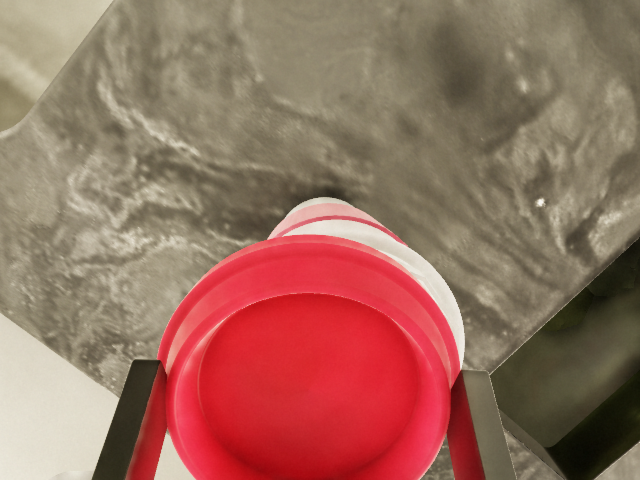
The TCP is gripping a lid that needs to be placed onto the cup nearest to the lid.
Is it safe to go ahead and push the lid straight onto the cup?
Not yet. Swing the lid's tail end 2° to the near side, pivoting on its leading end. Shift the lid 11.8 mm right and 5.2 mm to the far side. Then push it straight on.
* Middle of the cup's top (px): [344, 366]
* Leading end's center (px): [309, 369]
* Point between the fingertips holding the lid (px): [310, 351]
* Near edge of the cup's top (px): [335, 252]
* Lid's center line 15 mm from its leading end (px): [308, 397]
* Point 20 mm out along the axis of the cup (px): [350, 399]
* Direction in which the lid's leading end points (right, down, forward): [-0.01, -0.28, 0.96]
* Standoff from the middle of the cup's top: 8.9 mm
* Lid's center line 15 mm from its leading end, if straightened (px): [309, 395]
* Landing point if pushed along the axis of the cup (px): [309, 355]
